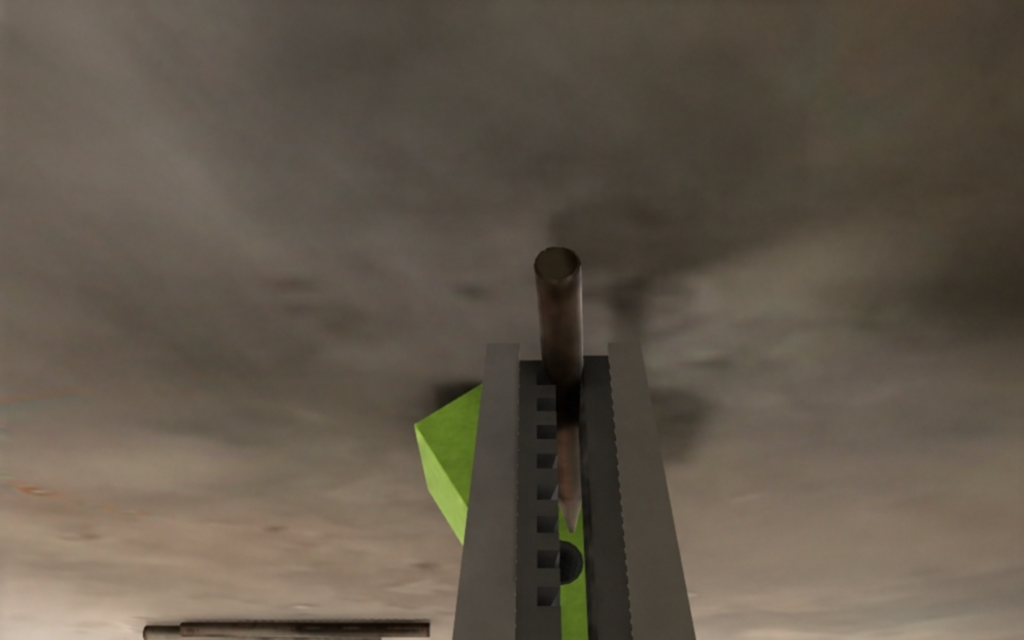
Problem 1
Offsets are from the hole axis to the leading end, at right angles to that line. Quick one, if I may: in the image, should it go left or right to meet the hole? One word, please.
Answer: left
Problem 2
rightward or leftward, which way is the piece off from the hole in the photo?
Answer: rightward
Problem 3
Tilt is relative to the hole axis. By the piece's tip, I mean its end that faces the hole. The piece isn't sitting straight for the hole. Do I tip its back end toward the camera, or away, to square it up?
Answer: Toward
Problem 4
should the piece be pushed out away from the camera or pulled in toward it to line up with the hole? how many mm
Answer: pulled in toward the camera, 3.8 mm
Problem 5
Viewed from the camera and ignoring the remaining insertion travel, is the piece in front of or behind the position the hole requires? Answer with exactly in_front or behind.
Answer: behind
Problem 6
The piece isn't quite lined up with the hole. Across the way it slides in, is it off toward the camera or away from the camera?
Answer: away
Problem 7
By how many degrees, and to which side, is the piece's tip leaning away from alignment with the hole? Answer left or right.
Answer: 5 degrees, right
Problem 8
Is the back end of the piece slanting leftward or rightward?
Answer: It slants leftward.
